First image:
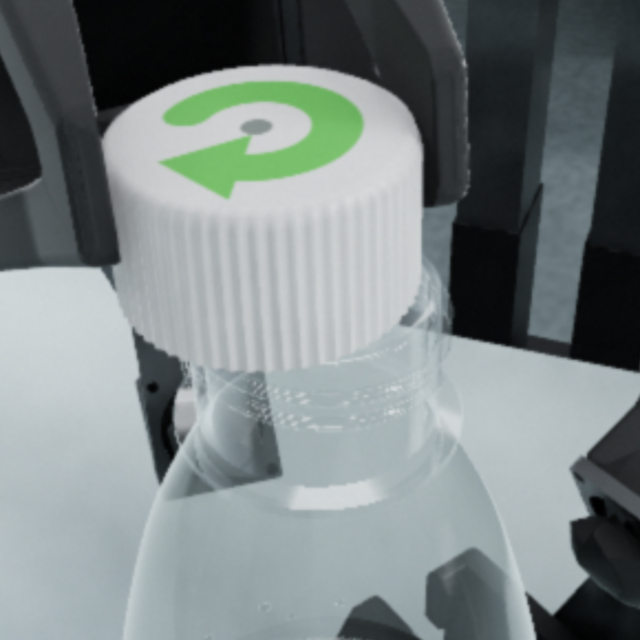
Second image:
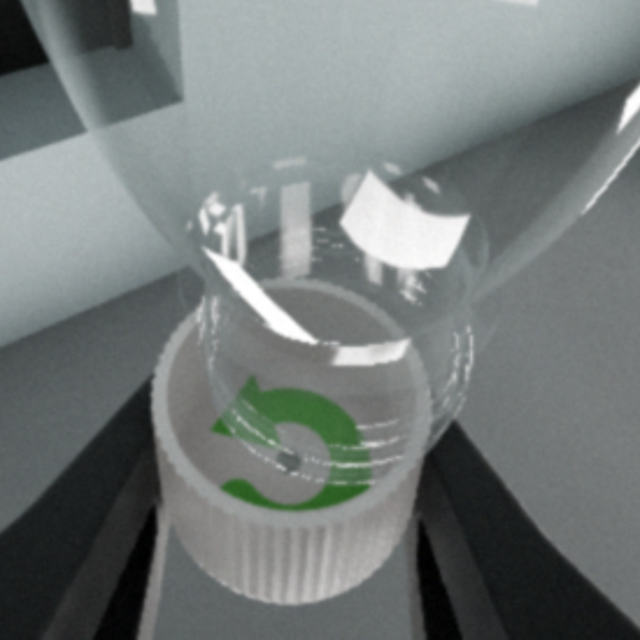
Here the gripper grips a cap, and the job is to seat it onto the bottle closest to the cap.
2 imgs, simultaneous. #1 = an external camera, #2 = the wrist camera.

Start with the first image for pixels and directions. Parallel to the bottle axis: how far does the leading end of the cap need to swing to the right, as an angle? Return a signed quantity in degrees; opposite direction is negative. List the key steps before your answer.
Leading end at [267, 272]
10 mm back along its center line: [261, 190]
If it were straight, that would be at [261, 188]
The difference has a component of 0.9 px to the left
At about 10.1 px/mm, that's 0.9 / 10.1 = 0.1 mm
Its rear end leans asin(0.1 / 10) = 1° that way, so its leading end points to the right
=> -1
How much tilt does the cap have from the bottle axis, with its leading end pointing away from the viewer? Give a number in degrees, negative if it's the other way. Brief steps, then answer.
If it were straight, the cap would be seen about 56° from end-on
It's seen about 54° from end-on
Its rear end leans 56 - 54 = 2° toward the viewer, so its leading end points away from the viewer
=> 2
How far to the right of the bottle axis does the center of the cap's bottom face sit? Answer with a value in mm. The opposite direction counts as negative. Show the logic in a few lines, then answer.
Leading end at [267, 272], bottle at [311, 284]
Gap along the axis ≈ 2.0 mm
Pushed straight on, it lands at [268, 287]
Its miss has a component of 43.6 px to the left
Scale that way ≈ 9.51 px/mm
Offset = 43.6 / 9.51 = 4.6 mm
=> -4.6
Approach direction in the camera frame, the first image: [0.07, 0.84, 0.53]
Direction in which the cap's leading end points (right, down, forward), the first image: [0.08, 0.83, 0.55]
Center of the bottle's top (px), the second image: [332, 368]
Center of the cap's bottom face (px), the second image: [291, 384]
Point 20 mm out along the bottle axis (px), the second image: [325, 473]
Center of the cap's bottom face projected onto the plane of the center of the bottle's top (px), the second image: [291, 372]
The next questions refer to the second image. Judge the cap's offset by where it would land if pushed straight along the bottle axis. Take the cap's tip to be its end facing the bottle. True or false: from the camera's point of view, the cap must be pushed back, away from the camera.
True
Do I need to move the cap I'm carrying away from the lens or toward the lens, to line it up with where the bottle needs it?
I need to move it away from the lens.
